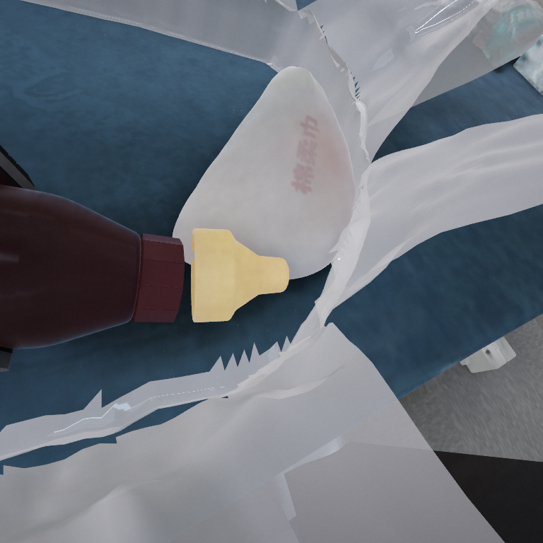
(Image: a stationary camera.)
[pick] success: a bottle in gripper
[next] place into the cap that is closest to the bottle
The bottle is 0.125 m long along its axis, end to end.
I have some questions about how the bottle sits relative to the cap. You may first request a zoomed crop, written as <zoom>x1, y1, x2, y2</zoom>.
<zoom>0, 100, 320, 420</zoom>
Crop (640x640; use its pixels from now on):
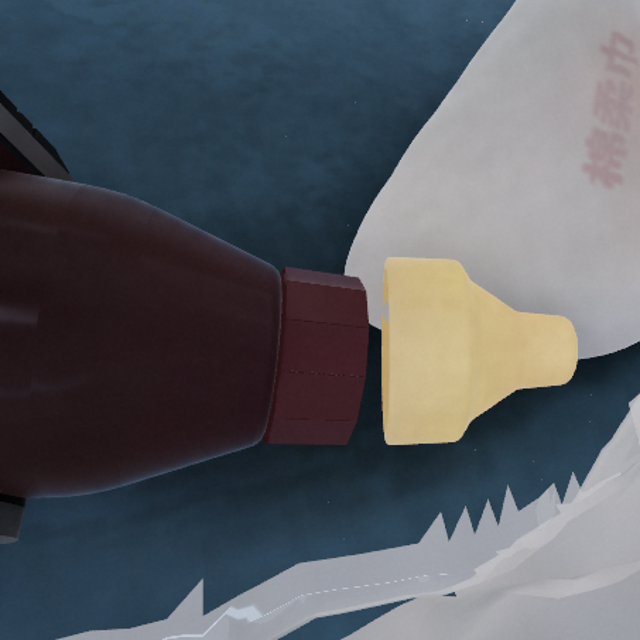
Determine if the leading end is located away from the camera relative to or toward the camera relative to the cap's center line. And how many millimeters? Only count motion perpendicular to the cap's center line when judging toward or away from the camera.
Unclear from this view: somewhere between 9.0 mm toward and 20.0 mm away. A closer look or another angle would help.
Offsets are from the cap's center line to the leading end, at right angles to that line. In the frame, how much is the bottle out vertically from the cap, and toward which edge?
2.4 mm, toward the bottom edge
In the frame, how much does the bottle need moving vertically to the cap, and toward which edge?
2.4 mm, toward the top edge
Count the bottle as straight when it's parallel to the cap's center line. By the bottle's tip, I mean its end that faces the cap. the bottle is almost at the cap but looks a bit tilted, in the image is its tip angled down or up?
its tip is angled down.
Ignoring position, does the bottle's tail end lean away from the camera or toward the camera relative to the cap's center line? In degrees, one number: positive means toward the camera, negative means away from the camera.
12
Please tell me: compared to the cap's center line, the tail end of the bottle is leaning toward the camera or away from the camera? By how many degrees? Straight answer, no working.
Toward, 12°
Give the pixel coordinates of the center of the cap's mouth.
(385, 350)
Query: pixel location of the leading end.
(348, 361)
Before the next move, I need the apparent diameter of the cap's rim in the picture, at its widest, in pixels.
169 px
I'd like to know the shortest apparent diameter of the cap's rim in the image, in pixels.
8 px
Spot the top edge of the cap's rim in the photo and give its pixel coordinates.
(385, 267)
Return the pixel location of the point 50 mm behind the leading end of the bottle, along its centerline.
(65, 338)
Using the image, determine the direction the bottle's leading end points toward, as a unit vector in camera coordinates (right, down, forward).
[0.87, 0.10, 0.48]
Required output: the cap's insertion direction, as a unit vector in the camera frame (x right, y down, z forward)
[0.96, 0.00, 0.29]
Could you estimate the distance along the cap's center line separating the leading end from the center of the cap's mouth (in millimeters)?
8.1 mm
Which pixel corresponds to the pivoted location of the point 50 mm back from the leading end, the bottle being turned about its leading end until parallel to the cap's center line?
(80, 363)
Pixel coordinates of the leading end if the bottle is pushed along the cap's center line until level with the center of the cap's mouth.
(386, 361)
